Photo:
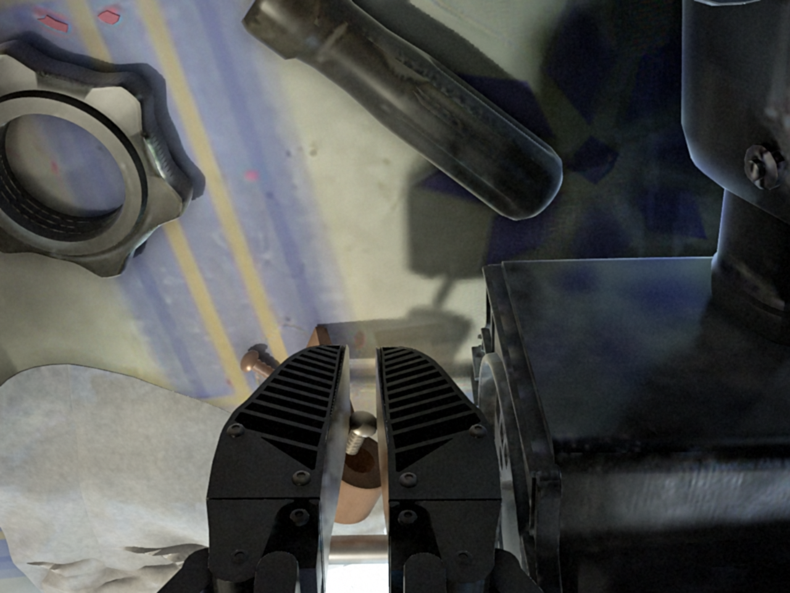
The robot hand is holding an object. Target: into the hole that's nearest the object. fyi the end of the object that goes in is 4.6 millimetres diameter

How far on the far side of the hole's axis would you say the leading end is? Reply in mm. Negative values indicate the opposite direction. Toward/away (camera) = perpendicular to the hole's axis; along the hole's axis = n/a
-1.8

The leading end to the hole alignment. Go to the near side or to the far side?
Far side

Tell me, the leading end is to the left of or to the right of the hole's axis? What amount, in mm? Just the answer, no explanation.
3.5 mm left

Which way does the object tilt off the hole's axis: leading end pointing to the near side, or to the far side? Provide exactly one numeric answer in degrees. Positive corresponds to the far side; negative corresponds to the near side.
5

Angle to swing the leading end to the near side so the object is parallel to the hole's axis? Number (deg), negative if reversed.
5
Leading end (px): [348, 452]
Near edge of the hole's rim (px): [352, 470]
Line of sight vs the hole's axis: 46 deg
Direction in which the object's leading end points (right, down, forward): [-0.35, 0.72, 0.60]
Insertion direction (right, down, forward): [-0.38, 0.76, 0.53]
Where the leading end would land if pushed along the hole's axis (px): [345, 457]
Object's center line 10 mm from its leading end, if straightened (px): [361, 428]
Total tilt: 5 deg
